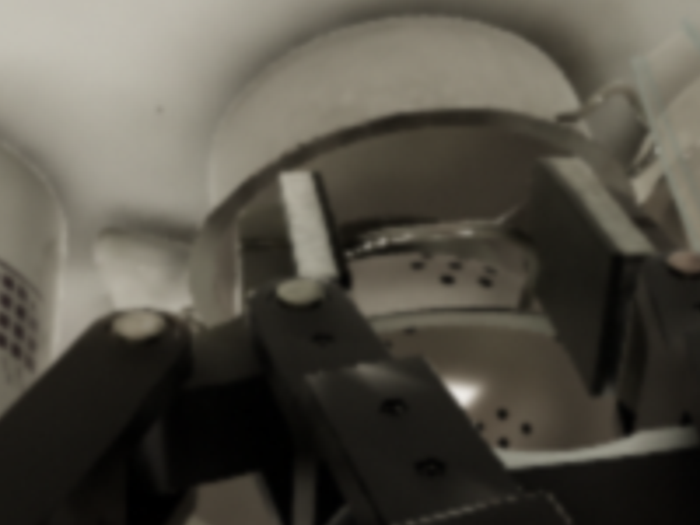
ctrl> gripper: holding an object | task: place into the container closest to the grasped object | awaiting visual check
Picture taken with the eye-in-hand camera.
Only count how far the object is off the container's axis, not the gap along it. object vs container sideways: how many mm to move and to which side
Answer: 10.1 mm, right
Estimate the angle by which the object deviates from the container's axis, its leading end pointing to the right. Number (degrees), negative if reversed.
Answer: -0.6
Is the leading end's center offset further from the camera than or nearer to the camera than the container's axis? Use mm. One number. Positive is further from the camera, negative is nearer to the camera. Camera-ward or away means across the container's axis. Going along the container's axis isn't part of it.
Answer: 0.4
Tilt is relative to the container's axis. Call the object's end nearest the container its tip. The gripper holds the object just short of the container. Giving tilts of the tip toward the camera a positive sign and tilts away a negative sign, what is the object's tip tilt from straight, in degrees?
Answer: -2.6°
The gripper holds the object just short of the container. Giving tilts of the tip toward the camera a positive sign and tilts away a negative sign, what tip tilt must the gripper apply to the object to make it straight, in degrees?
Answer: +2.6°
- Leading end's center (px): [375, 301]
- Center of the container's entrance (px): [417, 271]
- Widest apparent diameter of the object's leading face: 260 px
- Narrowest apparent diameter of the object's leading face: 154 px
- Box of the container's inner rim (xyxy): [210, 128, 617, 377]
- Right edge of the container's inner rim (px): [618, 233]
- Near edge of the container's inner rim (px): [398, 133]
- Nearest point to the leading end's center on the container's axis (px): [421, 292]
